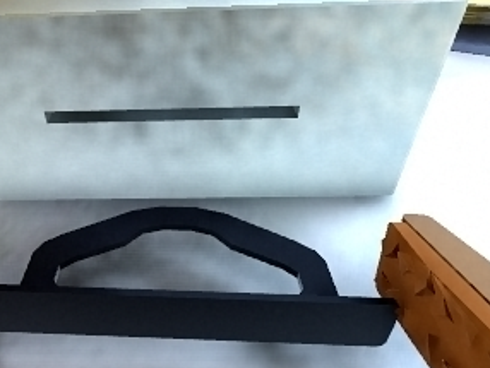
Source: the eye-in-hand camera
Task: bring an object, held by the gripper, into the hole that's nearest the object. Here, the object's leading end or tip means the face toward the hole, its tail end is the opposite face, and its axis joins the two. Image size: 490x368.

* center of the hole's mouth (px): (170, 114)
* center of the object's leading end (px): (178, 209)
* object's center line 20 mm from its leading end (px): (176, 292)
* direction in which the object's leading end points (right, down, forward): [0.05, -0.53, 0.85]
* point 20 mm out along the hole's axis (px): (167, 180)
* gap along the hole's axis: 13 mm
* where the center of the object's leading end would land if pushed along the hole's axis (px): (178, 168)
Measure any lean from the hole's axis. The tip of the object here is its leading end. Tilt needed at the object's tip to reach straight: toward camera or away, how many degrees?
Toward, 5°
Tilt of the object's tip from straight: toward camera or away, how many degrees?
Away, 5°
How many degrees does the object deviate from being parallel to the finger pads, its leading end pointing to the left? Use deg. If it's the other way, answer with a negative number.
0
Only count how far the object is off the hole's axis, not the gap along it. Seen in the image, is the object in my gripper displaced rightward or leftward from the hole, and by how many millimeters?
Rightward, 2 mm
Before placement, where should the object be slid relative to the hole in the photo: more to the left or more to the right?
It should be slid more to the left.
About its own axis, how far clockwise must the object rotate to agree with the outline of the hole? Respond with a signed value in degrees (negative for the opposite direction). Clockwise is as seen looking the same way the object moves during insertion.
-2
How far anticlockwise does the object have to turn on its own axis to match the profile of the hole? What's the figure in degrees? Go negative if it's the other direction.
2
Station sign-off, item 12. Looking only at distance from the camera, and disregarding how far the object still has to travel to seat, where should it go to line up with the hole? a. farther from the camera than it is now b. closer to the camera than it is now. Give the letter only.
b
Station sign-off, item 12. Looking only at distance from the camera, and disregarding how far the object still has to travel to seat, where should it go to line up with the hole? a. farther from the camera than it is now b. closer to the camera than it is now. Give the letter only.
b
